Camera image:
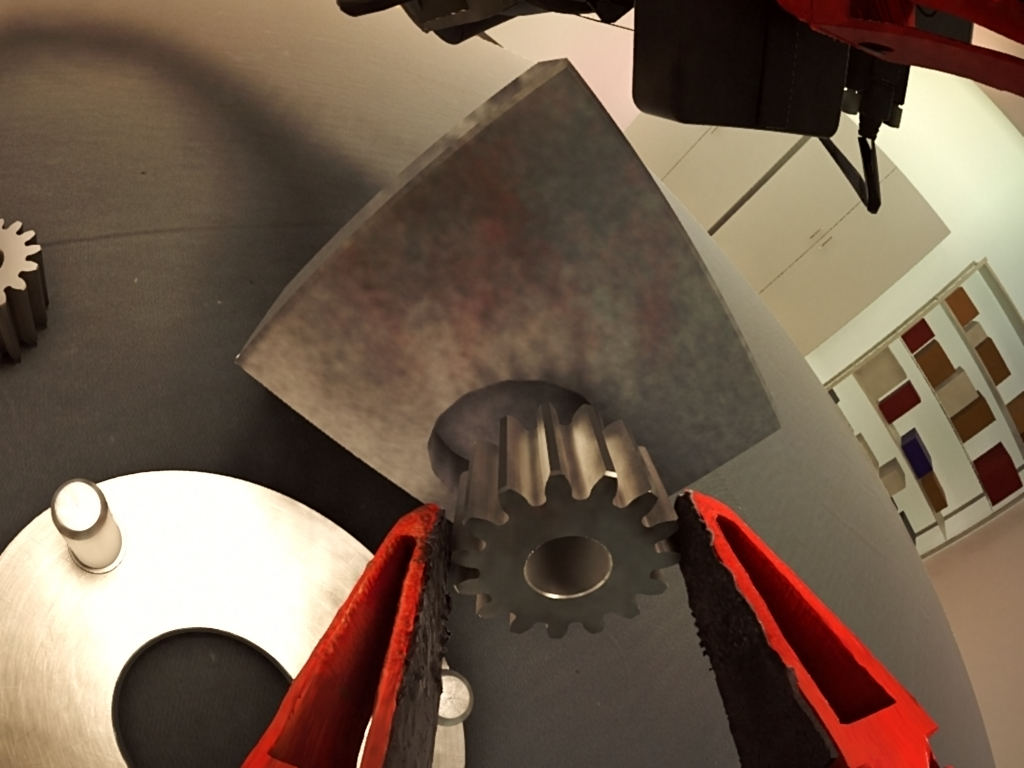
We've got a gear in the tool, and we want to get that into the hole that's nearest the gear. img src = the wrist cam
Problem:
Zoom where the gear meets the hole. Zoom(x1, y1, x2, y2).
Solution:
zoom(360, 250, 790, 680)
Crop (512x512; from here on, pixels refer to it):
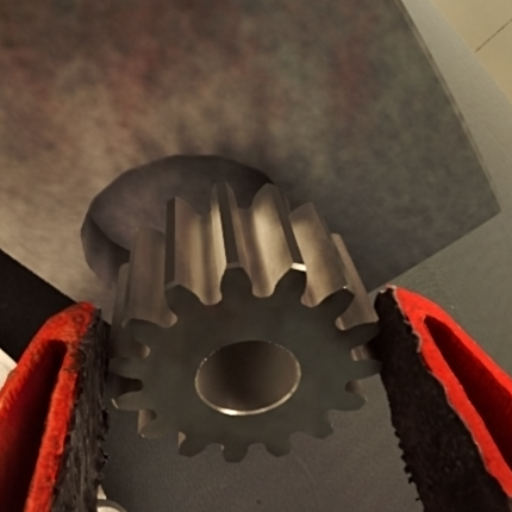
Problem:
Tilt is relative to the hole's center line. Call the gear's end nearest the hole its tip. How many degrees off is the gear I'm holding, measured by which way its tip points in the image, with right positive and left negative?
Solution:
2°
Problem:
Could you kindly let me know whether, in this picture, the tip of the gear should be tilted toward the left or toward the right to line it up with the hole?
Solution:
The tip should be tilted toward the left.
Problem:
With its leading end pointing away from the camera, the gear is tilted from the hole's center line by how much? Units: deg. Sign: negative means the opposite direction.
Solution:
+14
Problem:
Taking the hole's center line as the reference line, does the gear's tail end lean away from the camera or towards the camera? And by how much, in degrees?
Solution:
towards, 14°
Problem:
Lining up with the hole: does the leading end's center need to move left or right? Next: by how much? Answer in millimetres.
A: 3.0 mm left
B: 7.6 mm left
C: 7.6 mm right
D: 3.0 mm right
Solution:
B
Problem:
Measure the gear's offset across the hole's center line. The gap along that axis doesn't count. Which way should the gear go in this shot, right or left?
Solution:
It should go left.
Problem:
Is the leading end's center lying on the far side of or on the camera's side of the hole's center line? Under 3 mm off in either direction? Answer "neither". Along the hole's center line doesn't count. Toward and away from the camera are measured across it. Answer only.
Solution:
neither
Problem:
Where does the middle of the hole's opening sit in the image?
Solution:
(188, 241)
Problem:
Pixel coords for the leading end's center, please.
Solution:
(234, 283)
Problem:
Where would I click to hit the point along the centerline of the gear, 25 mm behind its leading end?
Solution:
(247, 377)
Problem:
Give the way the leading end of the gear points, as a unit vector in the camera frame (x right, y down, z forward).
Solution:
[-0.01, -0.39, 0.92]
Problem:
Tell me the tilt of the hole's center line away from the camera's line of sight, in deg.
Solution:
45°
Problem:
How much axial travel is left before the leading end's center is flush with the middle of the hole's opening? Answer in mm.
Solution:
13.2 mm
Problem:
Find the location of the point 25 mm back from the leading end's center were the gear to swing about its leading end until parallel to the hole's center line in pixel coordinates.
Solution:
(255, 399)
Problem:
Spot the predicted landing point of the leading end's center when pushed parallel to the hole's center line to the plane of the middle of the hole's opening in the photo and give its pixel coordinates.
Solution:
(225, 234)
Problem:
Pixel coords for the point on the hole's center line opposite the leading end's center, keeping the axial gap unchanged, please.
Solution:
(194, 290)
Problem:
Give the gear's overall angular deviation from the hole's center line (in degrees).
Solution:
14°
